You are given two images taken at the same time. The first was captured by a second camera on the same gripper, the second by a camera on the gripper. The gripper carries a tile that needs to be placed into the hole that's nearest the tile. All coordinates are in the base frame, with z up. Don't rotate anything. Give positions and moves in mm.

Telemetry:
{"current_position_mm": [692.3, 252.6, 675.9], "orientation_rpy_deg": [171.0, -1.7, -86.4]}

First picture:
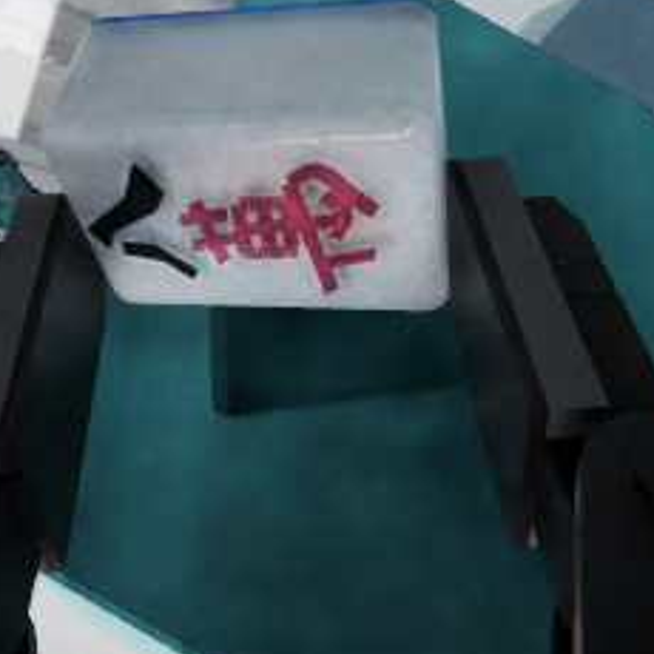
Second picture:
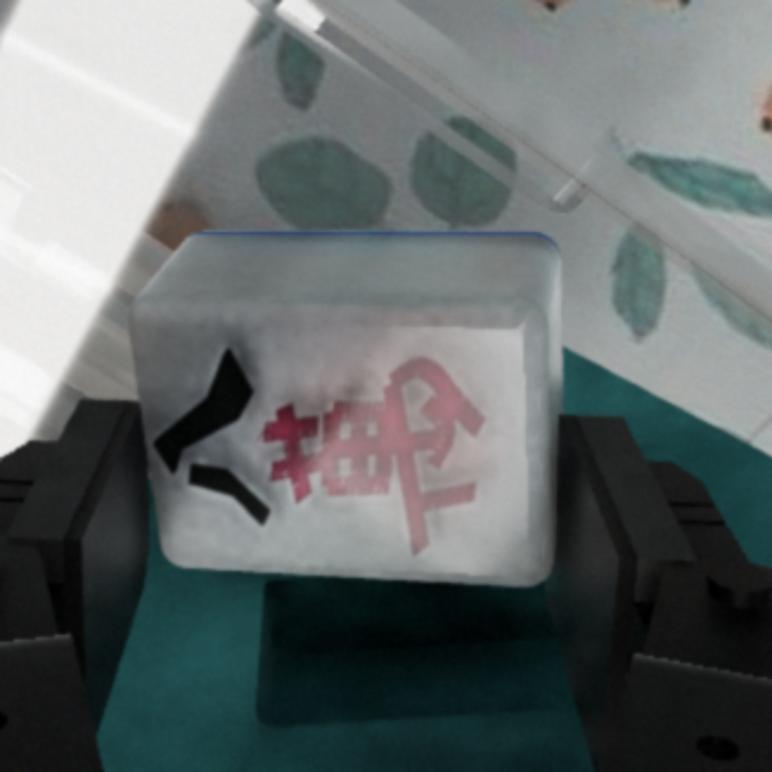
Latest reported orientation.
[171.0, -1.7, -86.4]
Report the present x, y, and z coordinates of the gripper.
[692.3, 252.6, 675.9]
